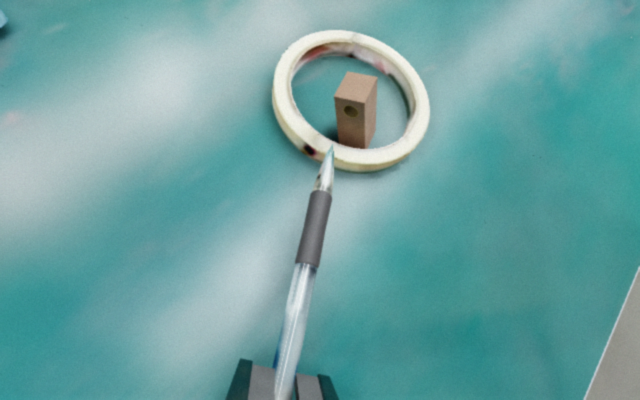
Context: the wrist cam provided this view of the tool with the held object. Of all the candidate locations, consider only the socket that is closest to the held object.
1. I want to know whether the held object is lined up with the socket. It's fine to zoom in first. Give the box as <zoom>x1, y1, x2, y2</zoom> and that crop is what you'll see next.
<zoom>280, 70, 400, 190</zoom>
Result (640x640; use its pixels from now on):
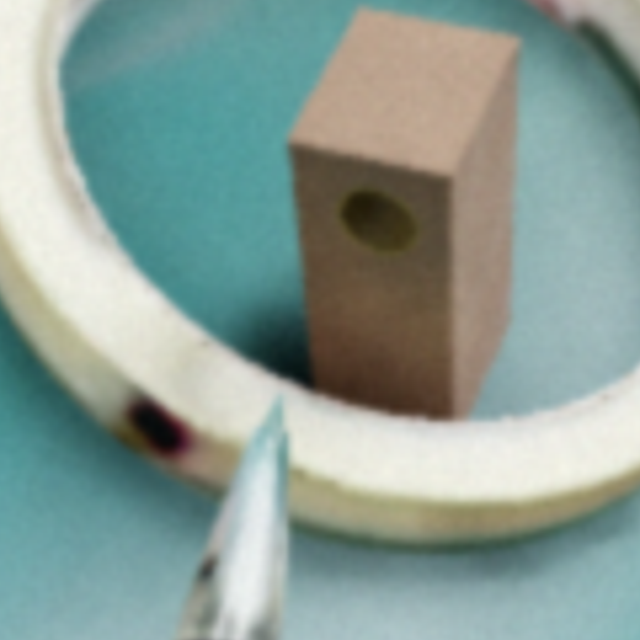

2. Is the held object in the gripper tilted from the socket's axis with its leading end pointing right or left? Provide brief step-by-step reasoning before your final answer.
Leading end at [279, 396]
20 mm back along its center line: [236, 599]
If it were straight, that would be at [184, 581]
The difference has a component of 54.8 px right
At about 12.44 px/mm, that's 54.8 / 12.44 = 4.4 mm
Its tail end leans asin(4.4 / 20) = 13° that way, so its leading end points left
Final answer: left

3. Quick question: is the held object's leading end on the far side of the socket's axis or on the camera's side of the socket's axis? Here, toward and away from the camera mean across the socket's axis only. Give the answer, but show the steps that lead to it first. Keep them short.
Leading end at [279, 396], socket at [377, 221]
Gap along the axis ≈ 23.8 mm
Pushed straight in, it lands at [379, 201]
Its miss has a component of 18.9 px towards the camera
Scale that way ≈ 7.43 px/mm
Offset = 18.9 / 7.43 = 2.5 mm
Final answer: camera's side

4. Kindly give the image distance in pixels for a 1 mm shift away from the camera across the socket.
7.3

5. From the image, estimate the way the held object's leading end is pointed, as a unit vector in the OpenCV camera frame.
[0.19, -0.89, 0.42]

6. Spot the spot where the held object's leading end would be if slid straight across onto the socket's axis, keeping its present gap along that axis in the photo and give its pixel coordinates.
[278, 415]
